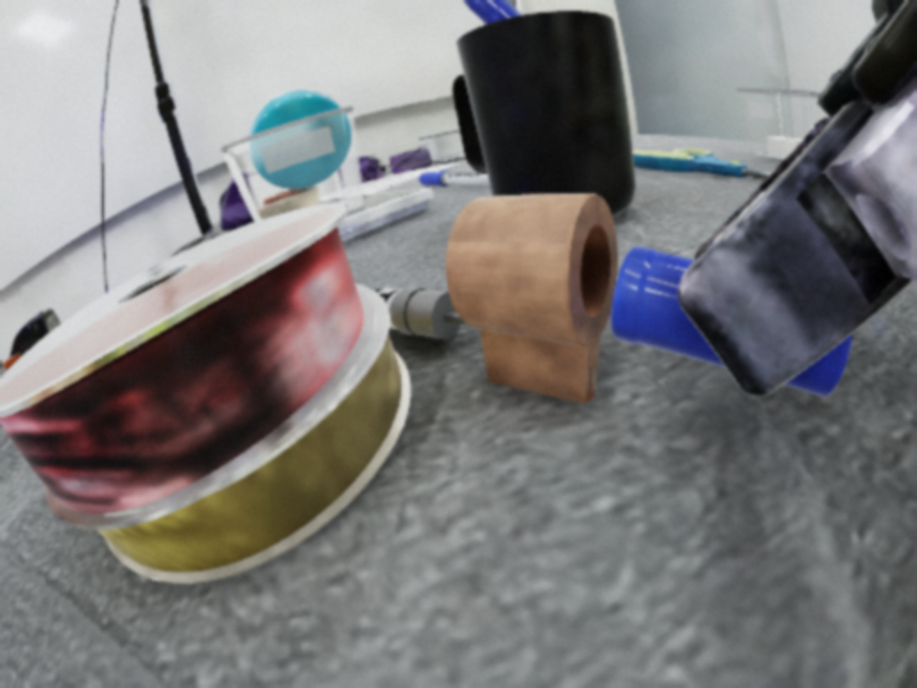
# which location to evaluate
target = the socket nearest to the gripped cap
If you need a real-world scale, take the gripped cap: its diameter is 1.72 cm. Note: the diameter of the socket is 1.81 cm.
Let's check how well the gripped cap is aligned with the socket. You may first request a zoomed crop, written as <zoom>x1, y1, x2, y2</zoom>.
<zoom>500, 150, 910, 560</zoom>
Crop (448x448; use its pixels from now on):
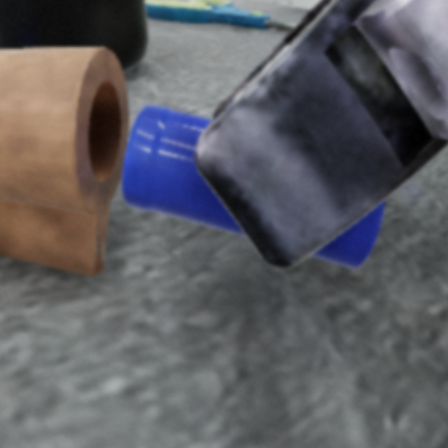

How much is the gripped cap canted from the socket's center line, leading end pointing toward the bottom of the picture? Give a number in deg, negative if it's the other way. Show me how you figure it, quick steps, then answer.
Leading end at (136, 154)
30 mm back along its center line: (311, 201)
If it were straight, that would be at (315, 178)
The difference has a component of 23.5 px toward the bottom of the picture
At about 6.66 px/mm, that's 23.5 / 6.66 = 3.5 mm
Its tail end leans asin(3.5 / 30) = 7° that way, so its leading end points toward the top of the picture
Answer: -7

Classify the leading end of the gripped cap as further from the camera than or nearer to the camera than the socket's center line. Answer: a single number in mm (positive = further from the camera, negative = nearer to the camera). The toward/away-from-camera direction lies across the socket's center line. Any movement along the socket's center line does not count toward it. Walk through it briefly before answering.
Leading end at (136, 154), socket at (106, 131)
Gap along the axis ≈ 7.1 mm
Pushed straight in, it lands at (97, 150)
Its miss has a component of 8.1 px nearer to the camera
Scale that way ≈ 1.85 px/mm
Offset = 8.1 / 1.85 = 4.4 mm
Answer: -4.4

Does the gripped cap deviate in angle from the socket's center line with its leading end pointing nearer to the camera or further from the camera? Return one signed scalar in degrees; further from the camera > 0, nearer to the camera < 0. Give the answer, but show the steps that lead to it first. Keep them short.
Leading end at (136, 154)
30 mm back along its center line: (311, 201)
If it were straight, that would be at (315, 178)
The difference has a component of 0.6 px further from the camera
At about 0.92 px/mm, that's 0.6 / 0.92 = 0.7 mm
Its tail end leans asin(0.7 / 30) = 1° that way, so its leading end points nearer to the camera
Answer: -1
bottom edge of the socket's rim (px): (102, 181)
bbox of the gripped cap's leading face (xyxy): [119, 102, 150, 204]
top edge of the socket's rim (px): (109, 81)
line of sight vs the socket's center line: 71°
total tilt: 7°
